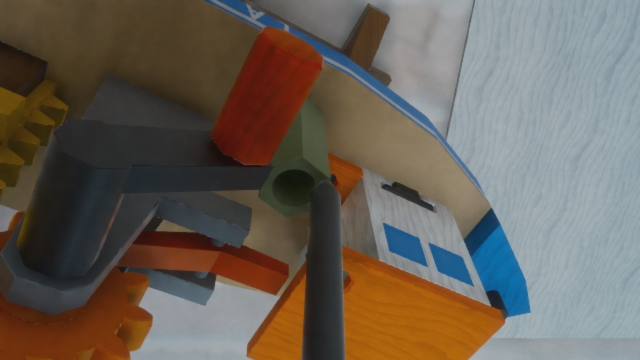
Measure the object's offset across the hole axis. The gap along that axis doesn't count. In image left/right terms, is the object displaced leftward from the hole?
No
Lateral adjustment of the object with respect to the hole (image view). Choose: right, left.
Left
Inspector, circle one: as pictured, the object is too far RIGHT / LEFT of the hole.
Right
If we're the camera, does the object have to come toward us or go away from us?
away from us
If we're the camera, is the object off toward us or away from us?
toward us
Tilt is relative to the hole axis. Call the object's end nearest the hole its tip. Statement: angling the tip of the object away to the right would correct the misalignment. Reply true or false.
false
